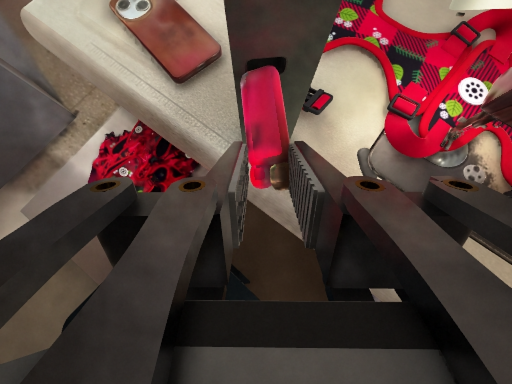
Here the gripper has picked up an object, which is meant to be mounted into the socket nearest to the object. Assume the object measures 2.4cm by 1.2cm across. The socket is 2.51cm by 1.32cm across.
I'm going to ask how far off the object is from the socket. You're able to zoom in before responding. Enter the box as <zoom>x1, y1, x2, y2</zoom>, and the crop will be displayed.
<zoom>140, 0, 340, 200</zoom>
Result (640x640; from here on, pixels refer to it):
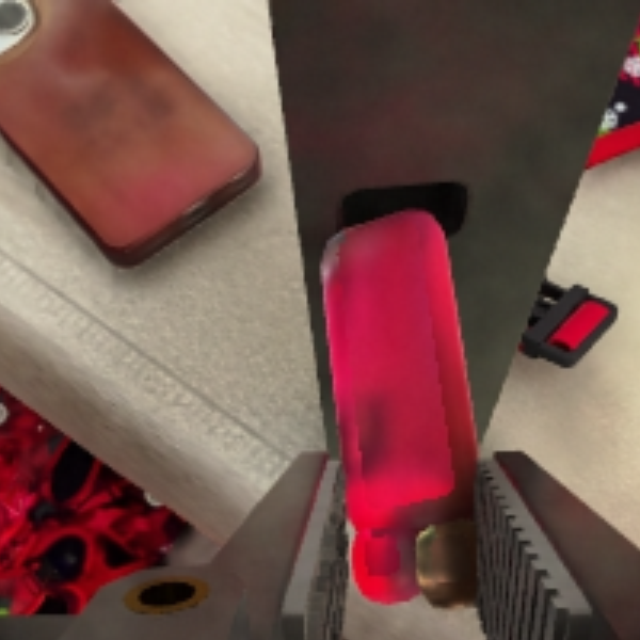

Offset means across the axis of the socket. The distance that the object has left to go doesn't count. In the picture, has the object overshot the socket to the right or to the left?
It has overshot to the left.

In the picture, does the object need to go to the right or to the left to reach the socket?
It needs to go to the right.

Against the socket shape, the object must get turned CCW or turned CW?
CW

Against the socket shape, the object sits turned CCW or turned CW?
CCW

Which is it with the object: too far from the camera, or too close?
Too close to the camera, 2.3 mm.

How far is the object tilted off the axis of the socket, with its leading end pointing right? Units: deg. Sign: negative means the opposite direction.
0

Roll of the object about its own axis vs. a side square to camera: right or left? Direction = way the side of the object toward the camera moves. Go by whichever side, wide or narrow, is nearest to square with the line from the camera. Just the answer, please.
left

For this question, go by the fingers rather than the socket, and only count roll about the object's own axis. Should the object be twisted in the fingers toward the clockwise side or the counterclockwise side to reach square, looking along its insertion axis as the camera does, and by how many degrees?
the clockwise side, 14 degrees

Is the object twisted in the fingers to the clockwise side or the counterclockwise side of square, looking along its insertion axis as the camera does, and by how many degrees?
the counterclockwise side, 14 degrees
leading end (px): [380, 234]
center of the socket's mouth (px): [403, 215]
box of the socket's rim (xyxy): [340, 181, 468, 245]
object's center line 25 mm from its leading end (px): [395, 349]
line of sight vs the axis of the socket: 46°
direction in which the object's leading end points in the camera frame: [-0.11, -0.97, 0.20]

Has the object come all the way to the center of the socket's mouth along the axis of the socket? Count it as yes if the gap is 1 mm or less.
no
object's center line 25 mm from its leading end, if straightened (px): [396, 348]
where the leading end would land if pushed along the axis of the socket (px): [377, 211]
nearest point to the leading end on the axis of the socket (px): [407, 238]
